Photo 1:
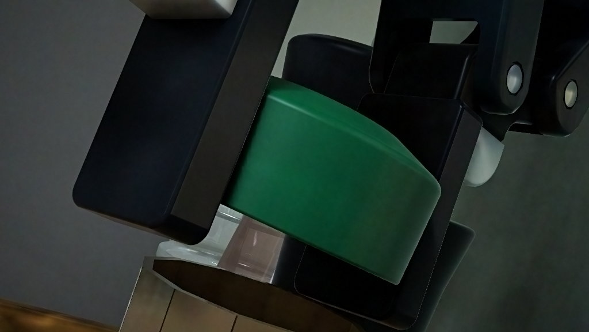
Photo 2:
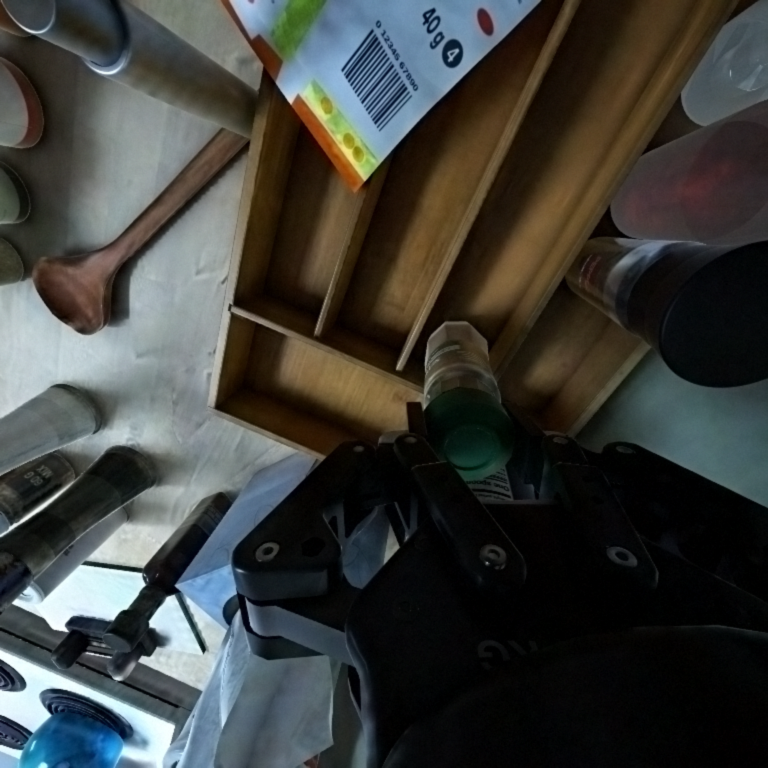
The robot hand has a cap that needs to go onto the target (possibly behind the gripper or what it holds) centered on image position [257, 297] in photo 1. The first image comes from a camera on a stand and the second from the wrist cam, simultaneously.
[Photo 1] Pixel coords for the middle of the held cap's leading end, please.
(269, 226)

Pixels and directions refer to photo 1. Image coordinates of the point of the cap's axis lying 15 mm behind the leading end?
(312, 133)

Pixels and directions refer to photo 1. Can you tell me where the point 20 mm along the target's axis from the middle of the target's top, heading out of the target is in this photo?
(303, 166)

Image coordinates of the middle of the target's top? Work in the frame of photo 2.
(462, 418)

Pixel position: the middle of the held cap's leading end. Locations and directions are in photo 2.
(462, 425)

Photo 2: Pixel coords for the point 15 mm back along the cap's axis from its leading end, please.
(468, 444)

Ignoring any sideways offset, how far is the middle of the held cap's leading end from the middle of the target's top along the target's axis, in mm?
10.2 mm

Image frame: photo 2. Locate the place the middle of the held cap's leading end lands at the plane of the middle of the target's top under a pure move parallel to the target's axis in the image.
(461, 414)

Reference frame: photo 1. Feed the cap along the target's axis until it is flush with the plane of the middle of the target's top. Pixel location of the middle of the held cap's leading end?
(246, 292)

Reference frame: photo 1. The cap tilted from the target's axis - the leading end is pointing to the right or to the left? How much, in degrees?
Left, 6°

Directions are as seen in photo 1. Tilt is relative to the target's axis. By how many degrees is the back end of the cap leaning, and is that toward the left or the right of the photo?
6°, toward the right.

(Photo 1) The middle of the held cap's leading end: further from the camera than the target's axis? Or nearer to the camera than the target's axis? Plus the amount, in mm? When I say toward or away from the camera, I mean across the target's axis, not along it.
Further, 0.9 mm

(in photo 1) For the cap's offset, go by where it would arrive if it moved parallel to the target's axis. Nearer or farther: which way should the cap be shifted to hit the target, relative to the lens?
Nearer

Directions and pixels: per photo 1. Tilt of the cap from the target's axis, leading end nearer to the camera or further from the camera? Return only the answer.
Nearer
